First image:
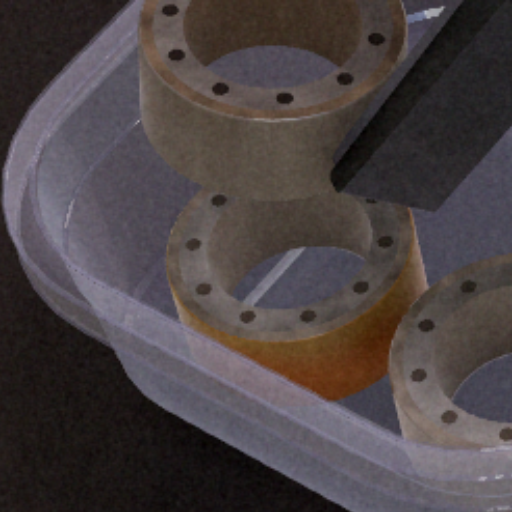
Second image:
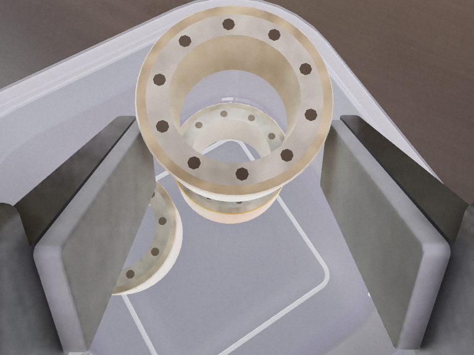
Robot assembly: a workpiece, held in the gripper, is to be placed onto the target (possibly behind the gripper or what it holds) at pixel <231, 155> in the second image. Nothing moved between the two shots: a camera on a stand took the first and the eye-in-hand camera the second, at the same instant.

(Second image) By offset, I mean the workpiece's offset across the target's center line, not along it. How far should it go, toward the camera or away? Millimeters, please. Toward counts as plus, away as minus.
-3.0 mm
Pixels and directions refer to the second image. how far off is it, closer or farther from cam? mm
closer, 3.0 mm
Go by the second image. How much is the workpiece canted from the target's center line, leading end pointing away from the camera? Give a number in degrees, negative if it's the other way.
10
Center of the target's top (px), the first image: [288, 243]
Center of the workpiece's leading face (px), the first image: [272, 107]
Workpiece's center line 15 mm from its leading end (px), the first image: [272, 38]
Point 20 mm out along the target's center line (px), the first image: [267, 163]
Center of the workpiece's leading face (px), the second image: [233, 121]
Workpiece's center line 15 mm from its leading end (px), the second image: [234, 101]
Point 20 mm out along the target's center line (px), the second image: [232, 130]
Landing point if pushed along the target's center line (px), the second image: [230, 163]
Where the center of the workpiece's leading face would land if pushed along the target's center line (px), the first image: [305, 237]
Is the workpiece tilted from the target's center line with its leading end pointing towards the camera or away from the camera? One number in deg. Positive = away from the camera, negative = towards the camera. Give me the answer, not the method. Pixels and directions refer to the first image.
-1
